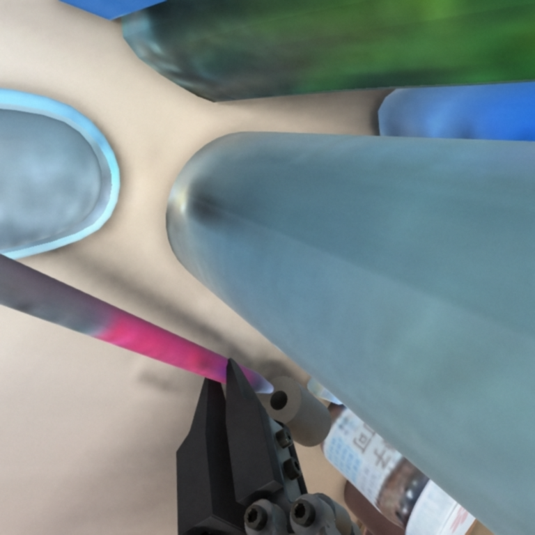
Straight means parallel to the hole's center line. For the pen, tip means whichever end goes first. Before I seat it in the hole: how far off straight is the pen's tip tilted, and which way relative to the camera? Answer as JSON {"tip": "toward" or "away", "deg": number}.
{"tip": "away", "deg": 10.0}
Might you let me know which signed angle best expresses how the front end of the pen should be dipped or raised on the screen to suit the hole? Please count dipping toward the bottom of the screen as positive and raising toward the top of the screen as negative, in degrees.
+6.2°
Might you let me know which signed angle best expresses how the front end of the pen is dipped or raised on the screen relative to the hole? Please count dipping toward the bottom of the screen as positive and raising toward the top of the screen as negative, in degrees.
-6.2°
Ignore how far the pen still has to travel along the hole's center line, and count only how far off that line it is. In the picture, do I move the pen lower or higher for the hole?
Move it lower in the picture.
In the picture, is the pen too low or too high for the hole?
It's too high in the picture.
